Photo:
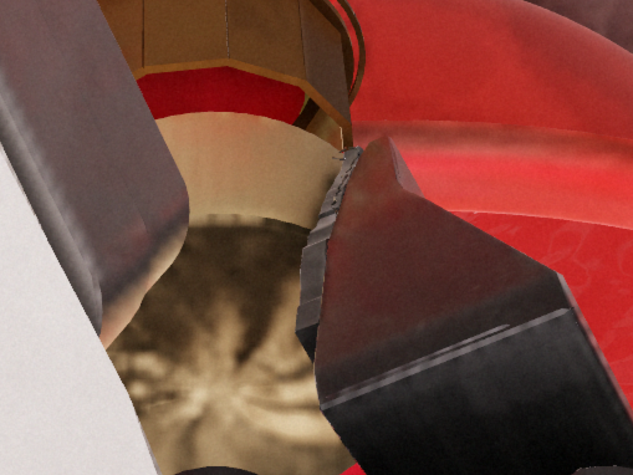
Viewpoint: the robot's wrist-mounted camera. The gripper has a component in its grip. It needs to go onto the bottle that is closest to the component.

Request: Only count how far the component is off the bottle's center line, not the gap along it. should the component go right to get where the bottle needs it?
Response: no
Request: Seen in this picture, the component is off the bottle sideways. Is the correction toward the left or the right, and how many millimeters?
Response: Toward the left, 0.7 mm
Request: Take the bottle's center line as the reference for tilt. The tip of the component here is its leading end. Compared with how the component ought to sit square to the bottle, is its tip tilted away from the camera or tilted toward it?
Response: Away from the camera
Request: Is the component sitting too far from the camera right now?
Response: Yes
